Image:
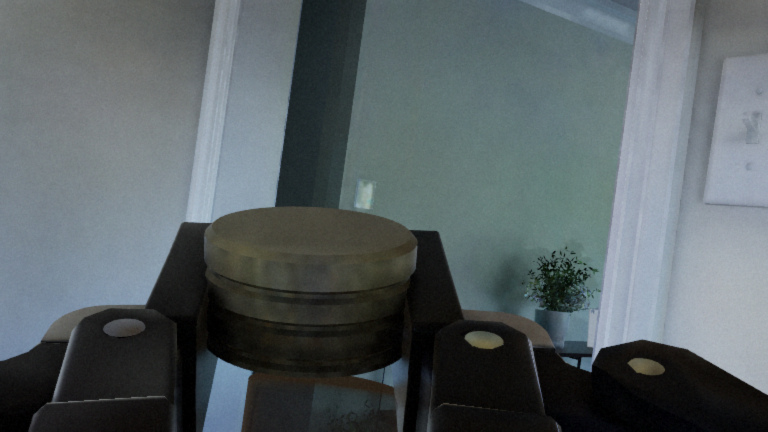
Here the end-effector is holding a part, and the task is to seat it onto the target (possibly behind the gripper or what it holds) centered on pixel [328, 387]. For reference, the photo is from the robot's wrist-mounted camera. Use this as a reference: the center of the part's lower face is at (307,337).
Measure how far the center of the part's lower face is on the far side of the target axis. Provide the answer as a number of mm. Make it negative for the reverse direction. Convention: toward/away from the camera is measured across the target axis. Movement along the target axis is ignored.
-3.8
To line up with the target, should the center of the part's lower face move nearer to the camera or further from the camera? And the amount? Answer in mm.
further, 3.8 mm
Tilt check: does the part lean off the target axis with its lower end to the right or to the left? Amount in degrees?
right, 4 deg
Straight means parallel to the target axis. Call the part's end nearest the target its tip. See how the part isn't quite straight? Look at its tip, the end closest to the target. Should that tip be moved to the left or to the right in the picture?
Left
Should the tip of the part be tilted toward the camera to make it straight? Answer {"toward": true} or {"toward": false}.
{"toward": true}
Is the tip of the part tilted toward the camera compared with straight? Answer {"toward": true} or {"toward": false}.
{"toward": false}
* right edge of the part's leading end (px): (409,342)
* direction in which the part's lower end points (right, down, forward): [-0.07, 0.97, 0.22]
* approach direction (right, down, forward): [-0.13, 0.99, -0.01]
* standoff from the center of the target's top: 7.8 mm
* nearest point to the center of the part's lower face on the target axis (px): (335,337)
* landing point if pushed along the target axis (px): (300,388)
